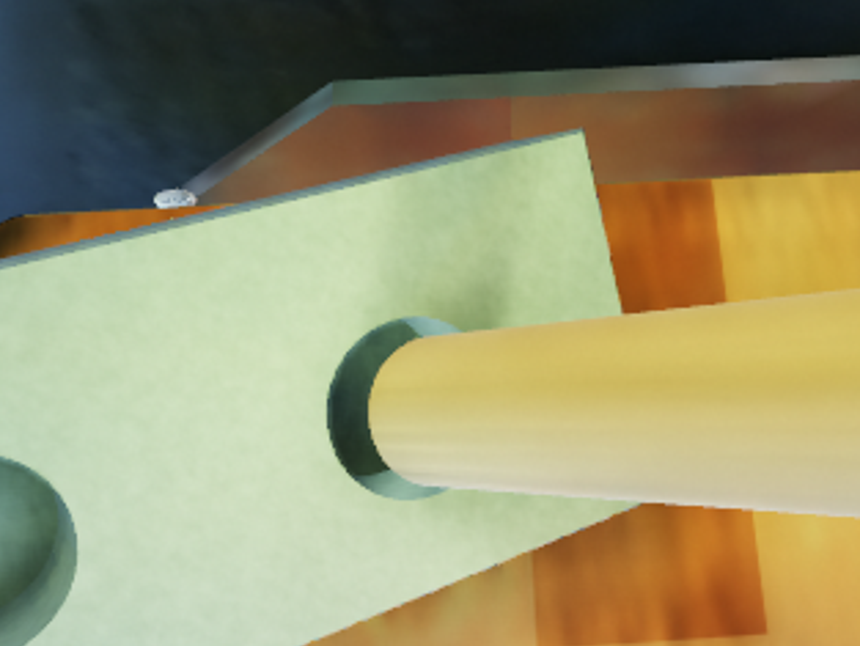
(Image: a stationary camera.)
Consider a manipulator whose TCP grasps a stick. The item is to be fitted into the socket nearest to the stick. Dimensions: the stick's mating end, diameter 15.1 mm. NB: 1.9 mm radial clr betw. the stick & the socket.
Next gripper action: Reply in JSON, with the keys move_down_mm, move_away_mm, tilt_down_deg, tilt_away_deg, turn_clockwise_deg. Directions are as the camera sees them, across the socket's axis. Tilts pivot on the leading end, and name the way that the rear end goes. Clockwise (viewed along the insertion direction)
{"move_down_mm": 0.3, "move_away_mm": -0.4, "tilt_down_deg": 9, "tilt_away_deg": -7, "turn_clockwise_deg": 0}
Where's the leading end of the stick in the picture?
(432, 410)
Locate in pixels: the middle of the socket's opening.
(414, 408)
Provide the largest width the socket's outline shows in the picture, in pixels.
185
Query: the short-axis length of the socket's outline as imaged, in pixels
168
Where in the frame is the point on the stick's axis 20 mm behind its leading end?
(553, 410)
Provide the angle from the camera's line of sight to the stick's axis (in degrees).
32.0
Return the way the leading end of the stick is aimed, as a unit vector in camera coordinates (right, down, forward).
[-0.62, 0.07, 0.78]
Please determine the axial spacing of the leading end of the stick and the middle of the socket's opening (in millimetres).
3.6
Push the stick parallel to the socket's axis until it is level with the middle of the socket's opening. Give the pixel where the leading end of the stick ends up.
(418, 406)
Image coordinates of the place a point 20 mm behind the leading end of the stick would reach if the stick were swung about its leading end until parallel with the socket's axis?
(522, 437)
